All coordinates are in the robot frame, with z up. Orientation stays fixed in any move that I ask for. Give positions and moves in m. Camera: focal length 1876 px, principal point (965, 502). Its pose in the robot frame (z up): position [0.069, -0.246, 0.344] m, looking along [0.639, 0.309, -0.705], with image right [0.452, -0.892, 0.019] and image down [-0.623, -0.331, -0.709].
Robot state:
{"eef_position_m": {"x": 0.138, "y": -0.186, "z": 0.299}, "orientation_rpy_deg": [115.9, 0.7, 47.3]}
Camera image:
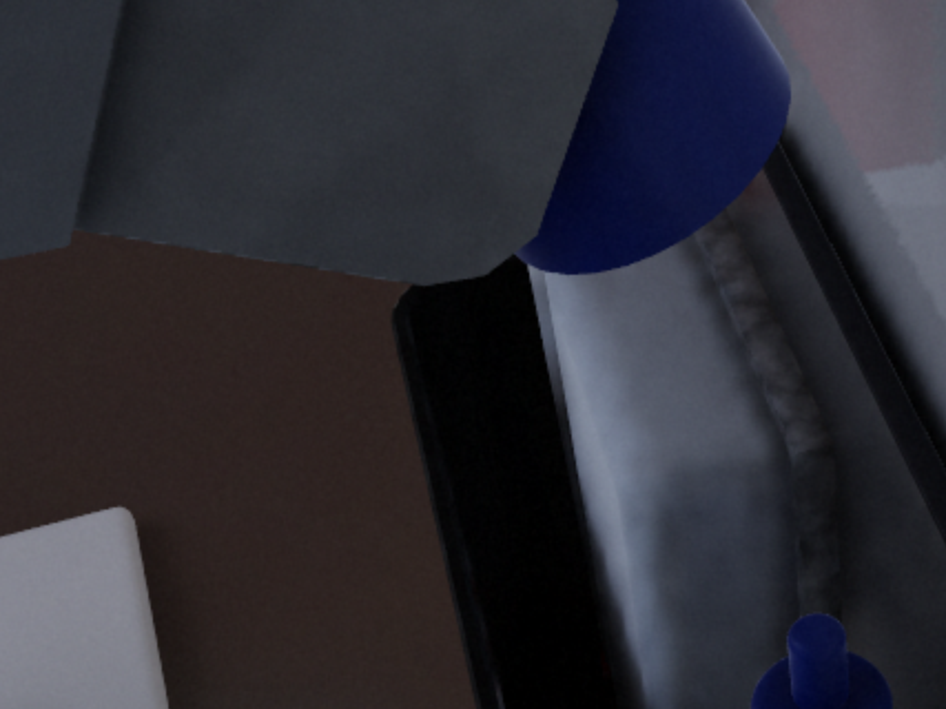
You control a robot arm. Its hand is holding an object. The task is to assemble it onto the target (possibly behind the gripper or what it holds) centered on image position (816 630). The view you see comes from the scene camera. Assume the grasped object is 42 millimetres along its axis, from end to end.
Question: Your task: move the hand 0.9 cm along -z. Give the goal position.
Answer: {"x": 0.138, "y": -0.186, "z": 0.290}

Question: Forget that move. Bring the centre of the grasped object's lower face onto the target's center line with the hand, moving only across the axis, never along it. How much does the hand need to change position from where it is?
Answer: {"x": 0.005, "y": -0.007, "z": 0.000}
